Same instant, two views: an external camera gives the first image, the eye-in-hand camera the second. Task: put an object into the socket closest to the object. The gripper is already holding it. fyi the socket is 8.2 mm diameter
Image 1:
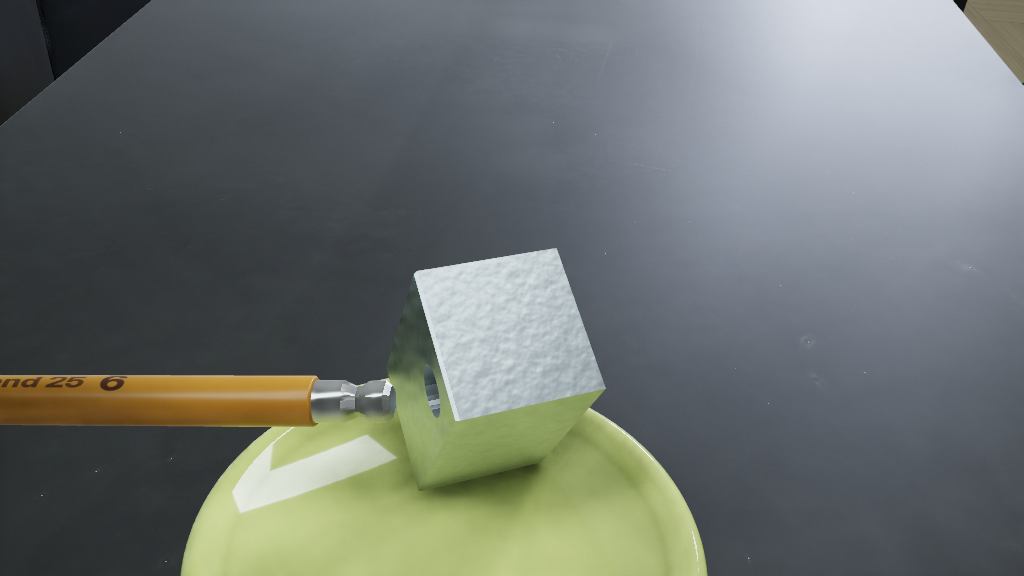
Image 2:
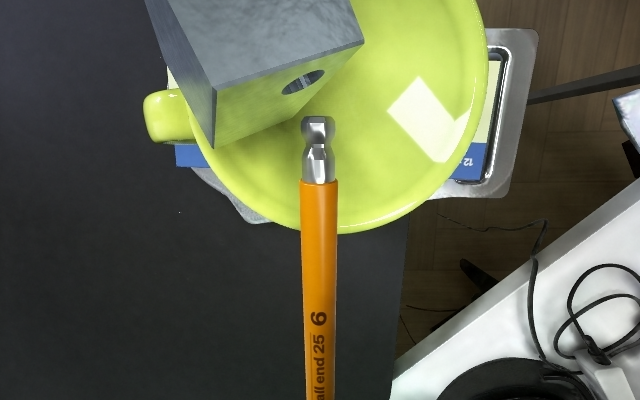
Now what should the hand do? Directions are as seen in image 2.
Swing the object's back end 25° to the right and 7° nearer to the camera, pivoting on its leading end. Shift the object 0.05 cm nearer to the camera. Then guide it straight in.
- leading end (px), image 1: (393, 401)
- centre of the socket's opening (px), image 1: (431, 391)
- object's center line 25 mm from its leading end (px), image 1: (229, 400)
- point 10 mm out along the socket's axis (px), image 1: (366, 404)
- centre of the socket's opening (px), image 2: (302, 82)
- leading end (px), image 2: (318, 115)
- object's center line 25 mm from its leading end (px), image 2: (318, 241)
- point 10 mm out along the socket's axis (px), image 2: (327, 137)
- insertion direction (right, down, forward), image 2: [-0.42, -0.89, -0.18]
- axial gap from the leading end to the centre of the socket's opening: 0.59 cm
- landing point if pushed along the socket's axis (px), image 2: (303, 83)
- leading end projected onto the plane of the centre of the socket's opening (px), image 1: (431, 393)

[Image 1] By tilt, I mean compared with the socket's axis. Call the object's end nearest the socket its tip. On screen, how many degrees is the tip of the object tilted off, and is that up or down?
12°, down

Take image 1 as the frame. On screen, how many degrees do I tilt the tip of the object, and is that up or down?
12°, up
